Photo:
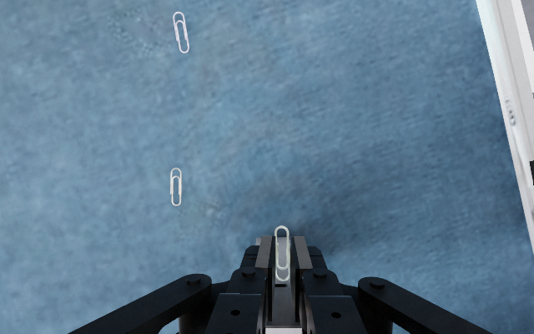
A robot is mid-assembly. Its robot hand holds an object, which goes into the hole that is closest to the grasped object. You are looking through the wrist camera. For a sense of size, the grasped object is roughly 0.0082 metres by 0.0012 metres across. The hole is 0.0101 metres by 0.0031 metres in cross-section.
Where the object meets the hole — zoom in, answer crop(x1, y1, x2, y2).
crop(250, 210, 350, 310)
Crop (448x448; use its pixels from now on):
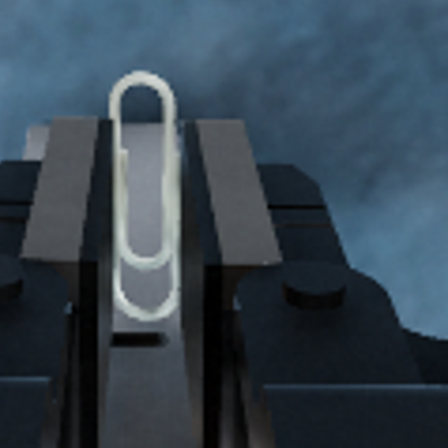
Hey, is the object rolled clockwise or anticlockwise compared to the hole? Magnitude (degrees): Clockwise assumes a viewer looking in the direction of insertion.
clockwise, 8°
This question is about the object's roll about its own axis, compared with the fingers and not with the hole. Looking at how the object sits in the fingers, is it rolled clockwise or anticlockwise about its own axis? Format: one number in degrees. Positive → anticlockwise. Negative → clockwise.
-6
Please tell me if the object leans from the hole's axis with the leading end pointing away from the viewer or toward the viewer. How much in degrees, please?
away, 1°
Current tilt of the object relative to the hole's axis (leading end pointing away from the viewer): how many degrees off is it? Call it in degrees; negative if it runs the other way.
+1
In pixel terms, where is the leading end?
(145, 319)
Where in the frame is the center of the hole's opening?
(115, 339)
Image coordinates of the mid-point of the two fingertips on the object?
(147, 229)
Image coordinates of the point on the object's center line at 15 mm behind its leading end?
(145, 191)
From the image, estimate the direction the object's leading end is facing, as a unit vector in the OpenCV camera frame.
[0.00, 0.99, 0.11]
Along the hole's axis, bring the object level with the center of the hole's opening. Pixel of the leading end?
(145, 339)
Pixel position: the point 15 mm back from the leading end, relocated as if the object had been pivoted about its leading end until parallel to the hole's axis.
(144, 190)
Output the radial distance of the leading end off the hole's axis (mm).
3 mm
